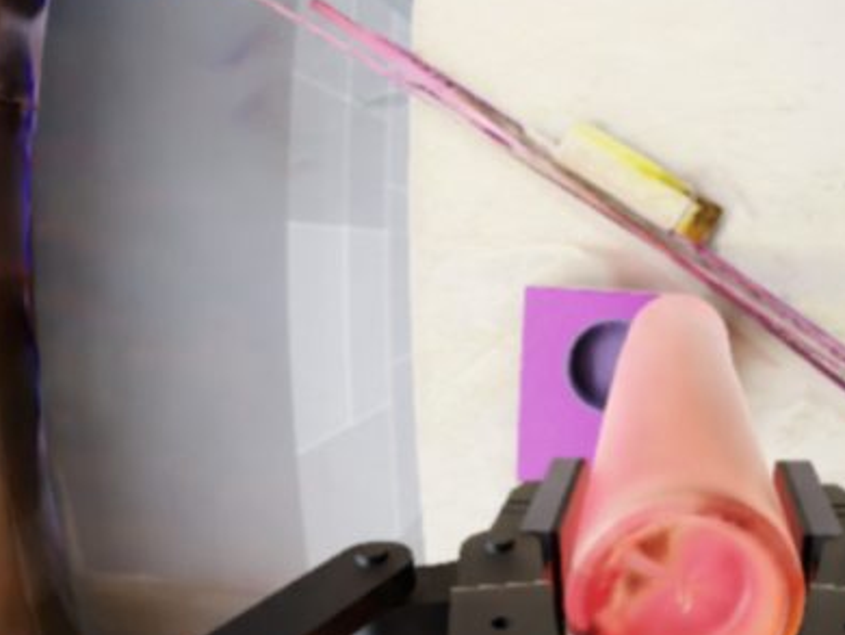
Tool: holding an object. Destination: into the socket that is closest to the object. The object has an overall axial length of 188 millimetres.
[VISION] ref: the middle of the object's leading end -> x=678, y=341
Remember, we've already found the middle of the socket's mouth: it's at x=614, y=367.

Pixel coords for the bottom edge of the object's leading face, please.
x=678, y=389

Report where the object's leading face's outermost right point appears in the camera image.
x=727, y=341

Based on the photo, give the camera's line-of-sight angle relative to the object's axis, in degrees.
11.8

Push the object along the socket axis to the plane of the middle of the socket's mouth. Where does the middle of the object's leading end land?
x=677, y=334

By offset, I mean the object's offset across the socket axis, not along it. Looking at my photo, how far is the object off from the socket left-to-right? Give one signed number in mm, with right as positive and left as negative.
+25 mm

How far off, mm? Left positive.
-25 mm

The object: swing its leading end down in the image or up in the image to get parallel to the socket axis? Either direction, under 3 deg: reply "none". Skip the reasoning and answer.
Down

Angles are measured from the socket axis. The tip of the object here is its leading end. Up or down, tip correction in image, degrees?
Down 5.1°

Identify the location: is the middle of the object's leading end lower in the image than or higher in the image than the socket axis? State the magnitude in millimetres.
13 mm higher

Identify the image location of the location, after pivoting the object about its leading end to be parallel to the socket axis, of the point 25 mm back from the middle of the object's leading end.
x=679, y=350
